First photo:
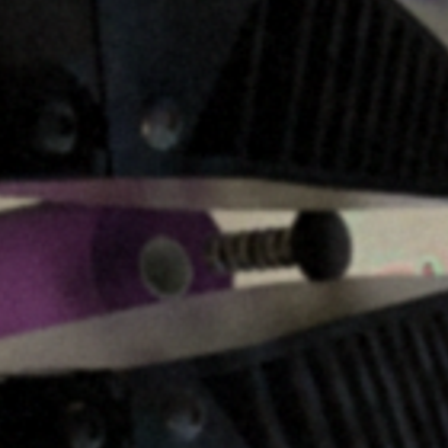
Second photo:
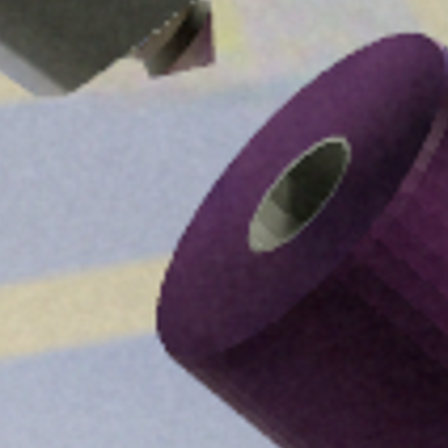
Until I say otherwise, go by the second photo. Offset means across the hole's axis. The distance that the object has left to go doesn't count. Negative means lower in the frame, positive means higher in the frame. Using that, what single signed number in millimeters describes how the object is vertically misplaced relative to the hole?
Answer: +2.1 mm
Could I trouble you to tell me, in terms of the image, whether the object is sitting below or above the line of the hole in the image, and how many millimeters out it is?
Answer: Above, 2.1 mm
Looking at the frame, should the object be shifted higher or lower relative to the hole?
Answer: Lower
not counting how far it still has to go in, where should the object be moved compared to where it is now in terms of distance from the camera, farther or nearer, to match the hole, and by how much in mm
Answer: farther, 2.1 mm
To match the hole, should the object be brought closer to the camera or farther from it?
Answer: Farther
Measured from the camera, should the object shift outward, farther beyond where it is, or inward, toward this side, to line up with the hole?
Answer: Outward
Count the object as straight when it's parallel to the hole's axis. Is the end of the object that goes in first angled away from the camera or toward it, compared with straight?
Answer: toward
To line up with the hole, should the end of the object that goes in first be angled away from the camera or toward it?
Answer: away
